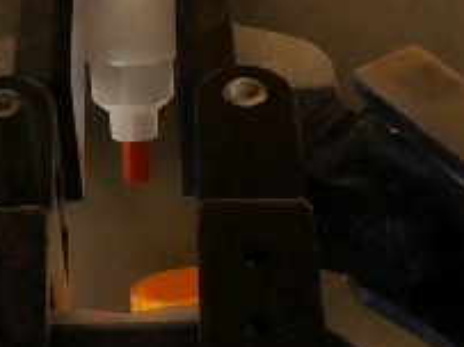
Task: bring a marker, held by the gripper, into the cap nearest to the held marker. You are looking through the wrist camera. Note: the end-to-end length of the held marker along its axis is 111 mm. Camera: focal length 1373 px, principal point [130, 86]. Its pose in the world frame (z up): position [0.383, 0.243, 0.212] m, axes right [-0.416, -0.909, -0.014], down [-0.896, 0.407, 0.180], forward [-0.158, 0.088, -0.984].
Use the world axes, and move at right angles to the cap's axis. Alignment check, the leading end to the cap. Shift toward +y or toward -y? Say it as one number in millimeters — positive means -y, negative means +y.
+4.3
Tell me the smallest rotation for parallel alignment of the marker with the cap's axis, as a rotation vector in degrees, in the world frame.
[0, 0, 5]
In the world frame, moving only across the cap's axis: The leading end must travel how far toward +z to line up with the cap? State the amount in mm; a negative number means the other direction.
-2.1
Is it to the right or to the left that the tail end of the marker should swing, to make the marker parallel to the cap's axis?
Left
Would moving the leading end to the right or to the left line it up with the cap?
Right
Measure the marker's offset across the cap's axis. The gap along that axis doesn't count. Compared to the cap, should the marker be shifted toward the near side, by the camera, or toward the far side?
Toward the far side, 2.0 mm.
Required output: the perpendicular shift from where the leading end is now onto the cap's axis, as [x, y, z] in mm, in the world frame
[-1.3, -4.3, -2.1]
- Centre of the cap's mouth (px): [180, 284]
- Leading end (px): [137, 181]
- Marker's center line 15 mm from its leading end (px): [132, 84]
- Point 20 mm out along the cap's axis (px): [164, 159]
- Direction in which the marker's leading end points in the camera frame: [0.05, 0.98, 0.18]
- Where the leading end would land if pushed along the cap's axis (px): [151, 292]
